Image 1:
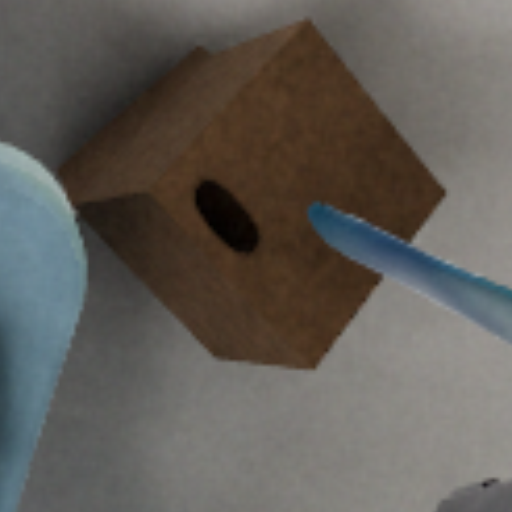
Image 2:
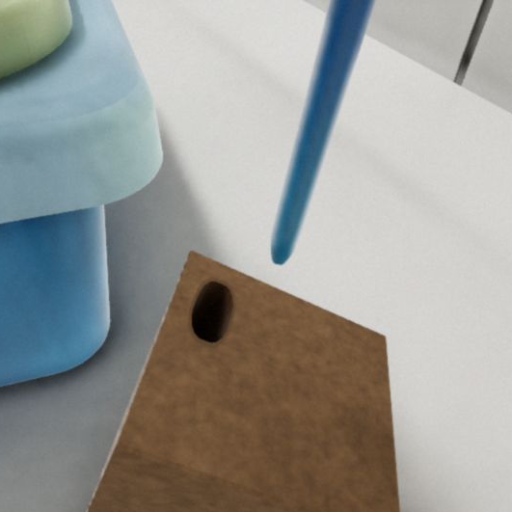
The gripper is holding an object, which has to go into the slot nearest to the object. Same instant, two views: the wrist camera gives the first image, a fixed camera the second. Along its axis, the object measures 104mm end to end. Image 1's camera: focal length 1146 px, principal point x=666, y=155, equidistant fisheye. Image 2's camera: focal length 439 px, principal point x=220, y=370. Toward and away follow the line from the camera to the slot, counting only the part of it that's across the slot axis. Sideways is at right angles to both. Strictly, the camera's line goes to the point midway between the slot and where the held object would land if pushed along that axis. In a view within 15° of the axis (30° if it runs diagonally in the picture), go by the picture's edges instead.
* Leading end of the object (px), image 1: x=317, y=221
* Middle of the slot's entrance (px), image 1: x=227, y=217
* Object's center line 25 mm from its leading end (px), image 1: x=384, y=255
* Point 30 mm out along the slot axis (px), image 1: x=309, y=208
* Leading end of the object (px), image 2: x=278, y=256
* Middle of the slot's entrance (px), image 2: x=213, y=310
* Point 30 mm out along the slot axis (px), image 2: x=289, y=167
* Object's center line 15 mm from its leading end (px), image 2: x=306, y=159
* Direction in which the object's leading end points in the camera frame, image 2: [-0.10, 0.54, 0.84]
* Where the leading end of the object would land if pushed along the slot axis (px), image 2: x=226, y=340
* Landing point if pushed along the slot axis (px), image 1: x=261, y=226

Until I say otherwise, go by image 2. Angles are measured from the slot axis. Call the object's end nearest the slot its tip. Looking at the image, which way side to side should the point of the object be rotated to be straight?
Left

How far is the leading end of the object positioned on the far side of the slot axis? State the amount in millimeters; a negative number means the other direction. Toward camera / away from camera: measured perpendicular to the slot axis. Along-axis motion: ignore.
-5

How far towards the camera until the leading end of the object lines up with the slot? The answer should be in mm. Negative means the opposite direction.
-5

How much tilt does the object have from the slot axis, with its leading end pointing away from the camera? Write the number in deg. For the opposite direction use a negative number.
8.7

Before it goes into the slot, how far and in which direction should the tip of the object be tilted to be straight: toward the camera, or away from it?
8.7° toward the camera

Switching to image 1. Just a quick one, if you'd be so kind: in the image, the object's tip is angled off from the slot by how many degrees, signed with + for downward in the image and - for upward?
-13.7°

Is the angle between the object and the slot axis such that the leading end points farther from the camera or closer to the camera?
Farther
